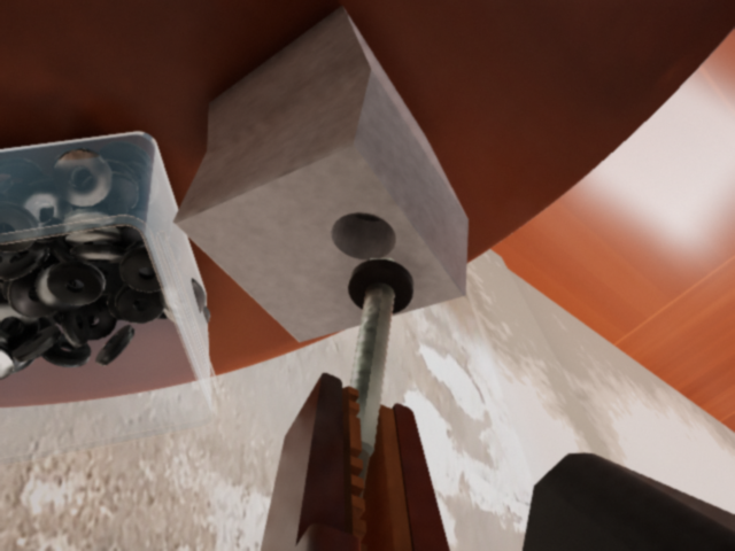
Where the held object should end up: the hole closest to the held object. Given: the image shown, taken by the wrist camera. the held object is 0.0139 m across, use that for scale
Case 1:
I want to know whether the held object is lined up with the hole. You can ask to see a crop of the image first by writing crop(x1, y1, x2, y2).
crop(220, 140, 550, 470)
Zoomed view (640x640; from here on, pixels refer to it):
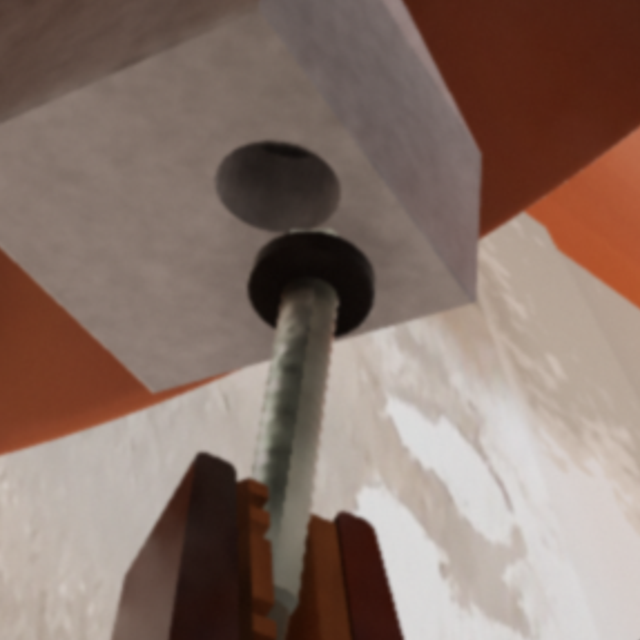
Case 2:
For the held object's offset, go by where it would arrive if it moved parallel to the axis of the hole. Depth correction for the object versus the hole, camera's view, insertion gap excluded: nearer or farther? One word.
farther
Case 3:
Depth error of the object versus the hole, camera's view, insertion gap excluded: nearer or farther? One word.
nearer
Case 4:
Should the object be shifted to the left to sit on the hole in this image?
Yes
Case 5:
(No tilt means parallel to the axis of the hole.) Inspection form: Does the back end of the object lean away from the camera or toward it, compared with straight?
The back end leans 6° toward the camera.
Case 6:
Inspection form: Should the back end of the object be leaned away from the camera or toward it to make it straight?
The back end should be leaned 6° away from the camera.
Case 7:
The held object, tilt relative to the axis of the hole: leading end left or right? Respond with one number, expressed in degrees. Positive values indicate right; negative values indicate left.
0
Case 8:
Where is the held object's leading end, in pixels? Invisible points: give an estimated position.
(316, 255)
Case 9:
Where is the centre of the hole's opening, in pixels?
(277, 188)
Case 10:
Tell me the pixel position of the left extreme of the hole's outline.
(214, 177)
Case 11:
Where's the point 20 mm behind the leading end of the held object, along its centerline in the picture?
(296, 386)
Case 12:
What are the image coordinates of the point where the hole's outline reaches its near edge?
(284, 142)
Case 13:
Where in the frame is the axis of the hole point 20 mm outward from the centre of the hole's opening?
(253, 316)
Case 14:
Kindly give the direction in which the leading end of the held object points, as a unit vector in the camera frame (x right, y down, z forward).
[0.12, -0.67, 0.73]
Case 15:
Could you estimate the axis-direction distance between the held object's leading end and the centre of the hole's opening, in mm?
11 mm
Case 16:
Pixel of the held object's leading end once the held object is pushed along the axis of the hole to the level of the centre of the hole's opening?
(327, 184)
